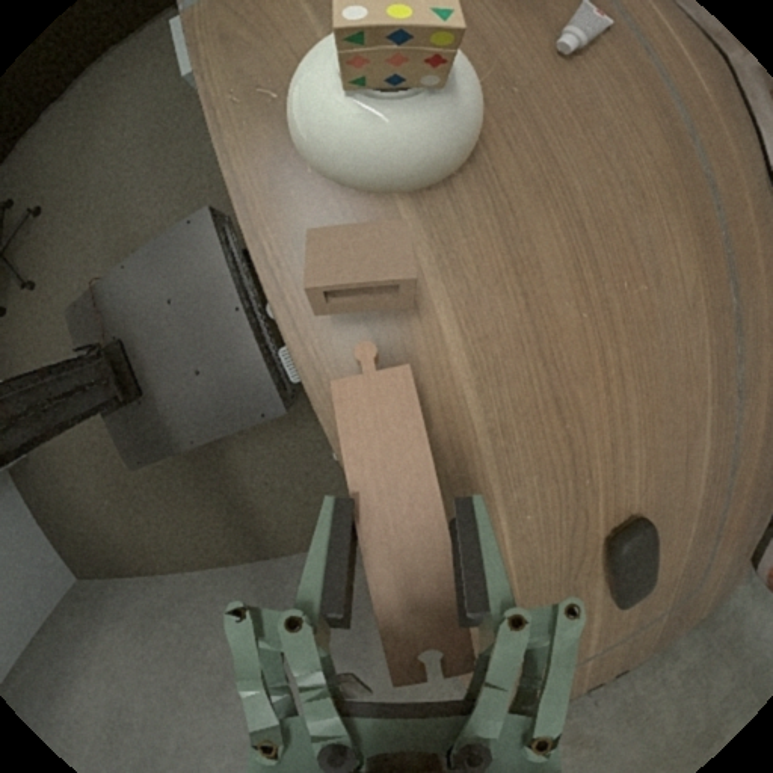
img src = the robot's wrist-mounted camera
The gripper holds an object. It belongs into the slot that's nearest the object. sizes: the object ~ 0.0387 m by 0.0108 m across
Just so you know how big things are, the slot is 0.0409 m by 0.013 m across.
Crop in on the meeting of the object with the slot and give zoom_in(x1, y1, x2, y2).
zoom_in(150, 170, 550, 570)
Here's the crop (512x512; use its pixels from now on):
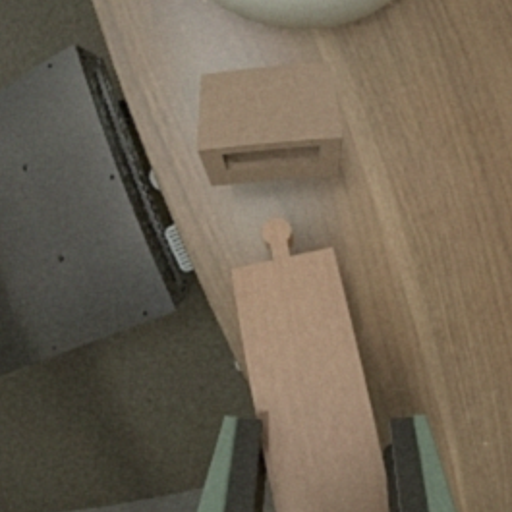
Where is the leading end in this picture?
(275, 223)
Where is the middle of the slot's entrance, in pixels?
(272, 158)
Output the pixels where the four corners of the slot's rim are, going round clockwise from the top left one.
(221, 154), (320, 145), (319, 162), (227, 170)
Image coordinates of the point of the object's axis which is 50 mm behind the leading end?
(300, 347)
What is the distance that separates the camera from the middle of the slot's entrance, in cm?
18.8 cm
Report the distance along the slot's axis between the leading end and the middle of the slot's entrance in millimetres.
31.3 mm
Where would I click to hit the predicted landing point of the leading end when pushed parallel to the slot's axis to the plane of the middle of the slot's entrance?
(271, 157)
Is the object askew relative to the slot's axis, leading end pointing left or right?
Left
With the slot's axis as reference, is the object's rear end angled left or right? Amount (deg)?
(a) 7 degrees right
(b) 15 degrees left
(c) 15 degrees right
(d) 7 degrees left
a
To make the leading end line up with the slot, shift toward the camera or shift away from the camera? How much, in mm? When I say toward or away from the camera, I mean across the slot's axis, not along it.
Away, 0.2 mm
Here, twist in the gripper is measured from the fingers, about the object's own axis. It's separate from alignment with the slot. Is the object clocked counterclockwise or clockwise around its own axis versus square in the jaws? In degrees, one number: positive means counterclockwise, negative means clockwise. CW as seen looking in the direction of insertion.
2
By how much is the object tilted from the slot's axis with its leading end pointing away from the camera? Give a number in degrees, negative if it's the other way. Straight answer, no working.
1
